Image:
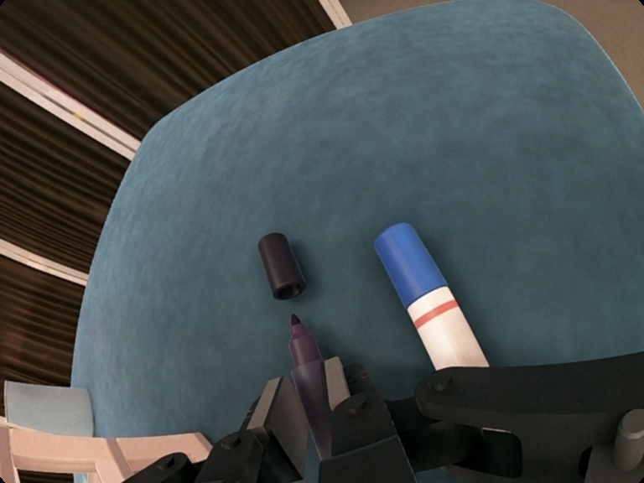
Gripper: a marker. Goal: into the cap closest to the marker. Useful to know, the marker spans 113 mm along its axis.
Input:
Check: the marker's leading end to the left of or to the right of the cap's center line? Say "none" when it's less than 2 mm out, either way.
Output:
left
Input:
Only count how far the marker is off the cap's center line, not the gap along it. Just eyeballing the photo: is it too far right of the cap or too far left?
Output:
It's too far left.
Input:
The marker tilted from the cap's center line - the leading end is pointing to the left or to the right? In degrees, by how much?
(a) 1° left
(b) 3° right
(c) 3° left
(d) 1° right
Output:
b
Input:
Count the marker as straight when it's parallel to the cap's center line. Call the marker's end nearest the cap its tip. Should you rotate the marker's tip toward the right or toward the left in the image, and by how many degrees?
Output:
Toward the left, 3°
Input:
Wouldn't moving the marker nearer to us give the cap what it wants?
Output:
No
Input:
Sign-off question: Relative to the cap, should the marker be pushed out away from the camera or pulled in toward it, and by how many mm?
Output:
Out away from the camera, 3 mm
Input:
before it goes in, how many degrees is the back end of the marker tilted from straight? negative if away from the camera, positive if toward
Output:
+2°
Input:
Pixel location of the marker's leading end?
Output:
(293, 314)
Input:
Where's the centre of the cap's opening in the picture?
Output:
(289, 291)
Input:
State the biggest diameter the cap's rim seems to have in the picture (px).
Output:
26 px
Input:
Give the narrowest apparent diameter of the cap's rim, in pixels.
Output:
11 px
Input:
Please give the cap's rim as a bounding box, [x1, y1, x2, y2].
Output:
[277, 284, 302, 298]
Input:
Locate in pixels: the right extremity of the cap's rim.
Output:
(302, 286)
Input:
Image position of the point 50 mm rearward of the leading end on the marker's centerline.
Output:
(328, 420)
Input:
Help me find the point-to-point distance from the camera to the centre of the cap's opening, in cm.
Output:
13.6 cm
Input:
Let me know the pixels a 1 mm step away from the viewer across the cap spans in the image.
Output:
0.9
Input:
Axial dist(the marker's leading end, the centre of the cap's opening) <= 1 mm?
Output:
no
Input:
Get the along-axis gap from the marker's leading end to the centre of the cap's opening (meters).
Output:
0.013 m
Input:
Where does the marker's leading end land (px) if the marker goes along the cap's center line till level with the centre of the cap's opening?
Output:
(284, 290)
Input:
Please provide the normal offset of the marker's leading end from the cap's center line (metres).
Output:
0.004 m
